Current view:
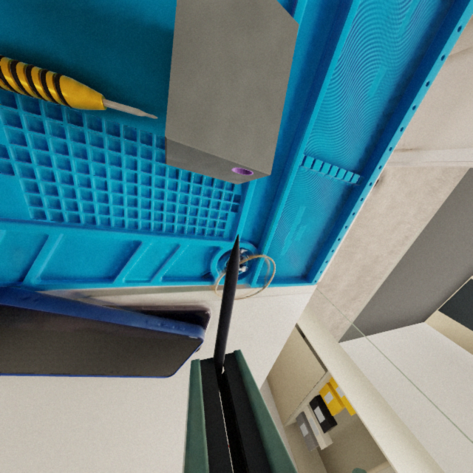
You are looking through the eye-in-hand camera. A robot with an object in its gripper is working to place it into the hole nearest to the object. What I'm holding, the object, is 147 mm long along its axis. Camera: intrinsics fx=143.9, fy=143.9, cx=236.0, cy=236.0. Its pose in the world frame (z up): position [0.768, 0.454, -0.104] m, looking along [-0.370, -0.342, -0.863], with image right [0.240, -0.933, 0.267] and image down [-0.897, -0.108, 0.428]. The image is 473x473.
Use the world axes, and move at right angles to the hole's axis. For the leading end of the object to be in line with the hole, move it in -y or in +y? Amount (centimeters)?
+y, 0.20 cm

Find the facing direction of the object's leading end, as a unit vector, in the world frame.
[0.98, 0.04, -0.20]

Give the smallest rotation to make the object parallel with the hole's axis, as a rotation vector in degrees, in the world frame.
[-1, 4, -2]

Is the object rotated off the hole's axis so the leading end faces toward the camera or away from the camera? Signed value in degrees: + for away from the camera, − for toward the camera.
-4

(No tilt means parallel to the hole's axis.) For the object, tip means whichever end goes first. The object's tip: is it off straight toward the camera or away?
Toward, by 4°.

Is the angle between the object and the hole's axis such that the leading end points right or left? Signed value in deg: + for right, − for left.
-1

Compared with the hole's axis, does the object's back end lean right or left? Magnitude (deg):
right, 1 degree

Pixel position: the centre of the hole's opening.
(242, 171)

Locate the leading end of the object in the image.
(238, 234)

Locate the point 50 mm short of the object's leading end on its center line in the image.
(224, 324)

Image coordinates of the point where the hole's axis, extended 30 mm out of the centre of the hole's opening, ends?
(231, 236)

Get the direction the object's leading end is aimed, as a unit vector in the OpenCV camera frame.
[0.15, -0.97, -0.21]

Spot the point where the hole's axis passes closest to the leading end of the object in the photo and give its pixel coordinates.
(232, 232)
